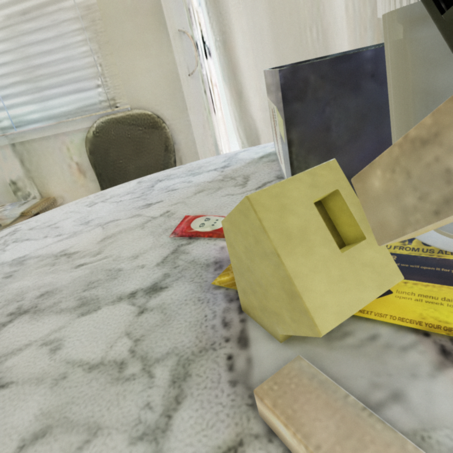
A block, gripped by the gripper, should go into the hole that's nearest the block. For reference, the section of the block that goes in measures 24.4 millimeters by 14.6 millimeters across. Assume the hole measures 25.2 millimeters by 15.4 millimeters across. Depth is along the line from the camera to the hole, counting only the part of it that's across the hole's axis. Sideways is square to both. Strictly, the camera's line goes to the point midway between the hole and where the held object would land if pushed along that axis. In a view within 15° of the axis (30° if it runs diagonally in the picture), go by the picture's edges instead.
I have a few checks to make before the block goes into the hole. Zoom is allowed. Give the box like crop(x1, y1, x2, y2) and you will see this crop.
crop(193, 110, 453, 370)
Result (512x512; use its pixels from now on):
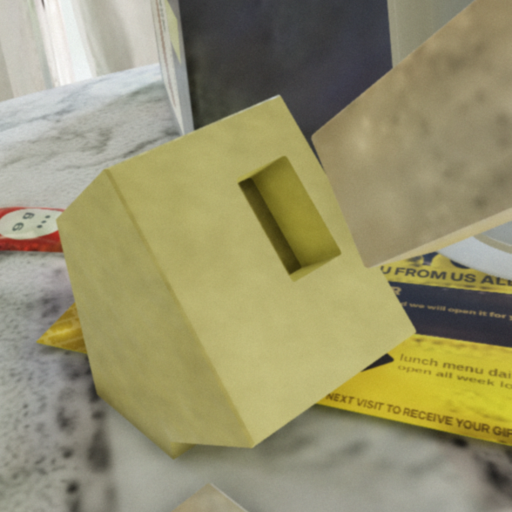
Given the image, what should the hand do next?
Tilt the block's tail end 5° down in the image and 3° away from the camera, pivoting on its leading end. Turn it 14° counterclockwise, as seen from its tail end. Move the block 2.4 mm up in the image and 8.0 mm away from the camera. Then slide it straight in.
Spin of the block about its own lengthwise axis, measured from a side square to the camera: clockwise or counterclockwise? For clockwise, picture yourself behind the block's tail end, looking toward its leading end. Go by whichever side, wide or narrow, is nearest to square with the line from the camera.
Clockwise
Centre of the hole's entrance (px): (289, 216)
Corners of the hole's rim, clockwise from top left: (235, 178), (285, 154), (342, 253), (293, 282)
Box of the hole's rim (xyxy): [235, 154, 342, 282]
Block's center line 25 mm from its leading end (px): (490, 122)
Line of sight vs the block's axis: 44°
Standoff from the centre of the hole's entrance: 30.2 mm
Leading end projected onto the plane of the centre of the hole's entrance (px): (267, 239)
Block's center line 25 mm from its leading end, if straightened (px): (505, 133)
